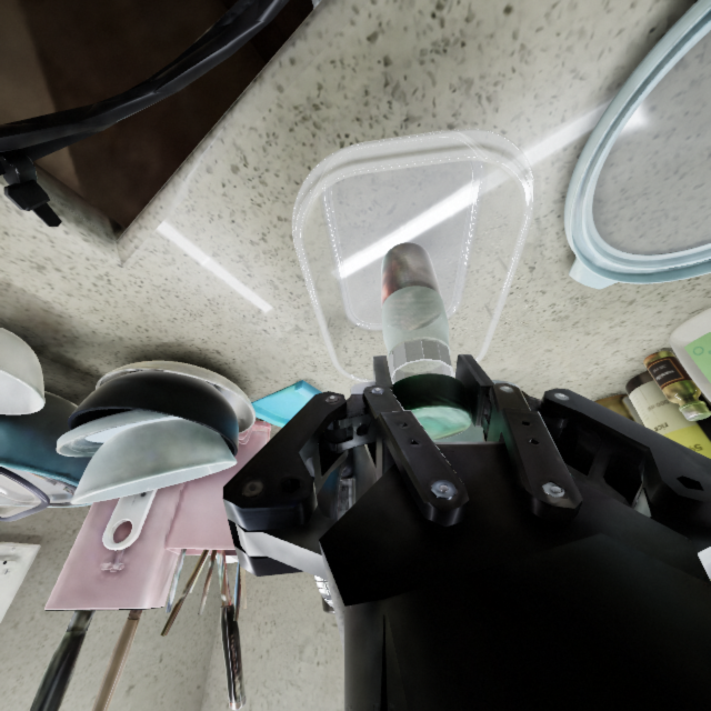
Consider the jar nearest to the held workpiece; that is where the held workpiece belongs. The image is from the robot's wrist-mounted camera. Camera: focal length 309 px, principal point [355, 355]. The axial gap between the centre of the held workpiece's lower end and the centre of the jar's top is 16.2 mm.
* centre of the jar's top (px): [421, 377]
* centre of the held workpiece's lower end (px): [424, 394]
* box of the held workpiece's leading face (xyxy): [385, 372, 465, 413]
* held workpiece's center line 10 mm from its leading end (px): [427, 412]
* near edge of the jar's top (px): [419, 359]
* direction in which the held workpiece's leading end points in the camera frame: [0.01, -0.80, 0.60]
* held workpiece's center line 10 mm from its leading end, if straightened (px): [427, 412]
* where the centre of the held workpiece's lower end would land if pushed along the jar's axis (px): [420, 369]
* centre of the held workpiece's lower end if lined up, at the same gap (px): [425, 402]

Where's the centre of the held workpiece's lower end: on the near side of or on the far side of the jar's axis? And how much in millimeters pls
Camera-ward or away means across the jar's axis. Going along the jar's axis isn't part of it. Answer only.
near side, 8.5 mm

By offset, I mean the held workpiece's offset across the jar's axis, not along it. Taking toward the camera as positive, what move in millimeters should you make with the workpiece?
-8.5 mm
